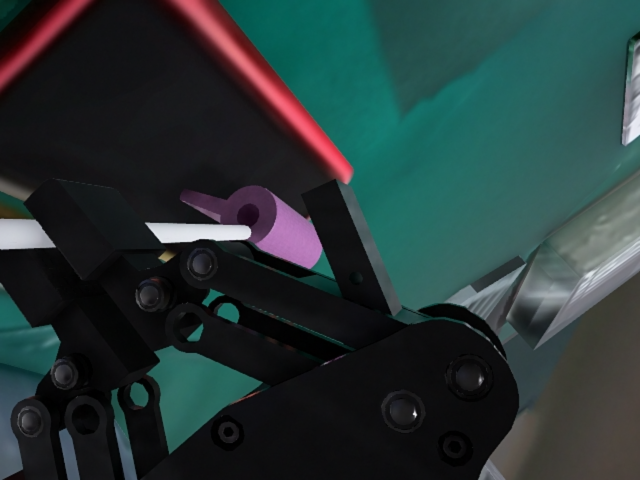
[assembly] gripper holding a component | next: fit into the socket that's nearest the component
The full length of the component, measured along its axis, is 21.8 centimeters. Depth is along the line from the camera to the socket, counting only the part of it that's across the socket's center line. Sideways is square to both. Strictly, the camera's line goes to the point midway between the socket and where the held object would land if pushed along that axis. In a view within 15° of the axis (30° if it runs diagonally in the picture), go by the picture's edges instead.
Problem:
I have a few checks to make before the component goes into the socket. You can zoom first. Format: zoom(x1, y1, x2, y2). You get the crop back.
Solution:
zoom(190, 180, 310, 300)
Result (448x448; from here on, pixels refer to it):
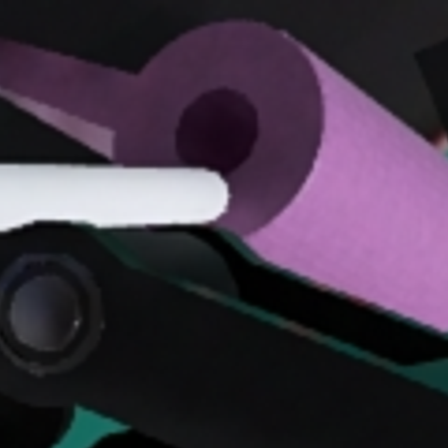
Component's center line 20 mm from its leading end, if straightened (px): x=90, y=127
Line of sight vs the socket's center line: 34.0 degrees
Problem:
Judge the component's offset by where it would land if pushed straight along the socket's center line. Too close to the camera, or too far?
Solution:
Too close.
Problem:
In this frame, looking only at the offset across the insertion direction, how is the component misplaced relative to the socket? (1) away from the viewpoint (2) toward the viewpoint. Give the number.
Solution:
2
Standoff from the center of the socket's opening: 1.6 mm
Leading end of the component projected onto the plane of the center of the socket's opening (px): x=214, y=201
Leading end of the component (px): x=205, y=196
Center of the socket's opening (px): x=216, y=132
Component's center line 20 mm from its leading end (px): x=127, y=196
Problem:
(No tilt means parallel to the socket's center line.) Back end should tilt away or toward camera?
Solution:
away
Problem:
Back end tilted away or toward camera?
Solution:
toward
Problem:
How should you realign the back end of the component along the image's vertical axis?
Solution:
Tilt it up
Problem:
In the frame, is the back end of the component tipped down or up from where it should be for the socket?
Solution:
down
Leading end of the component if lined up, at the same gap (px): x=208, y=127
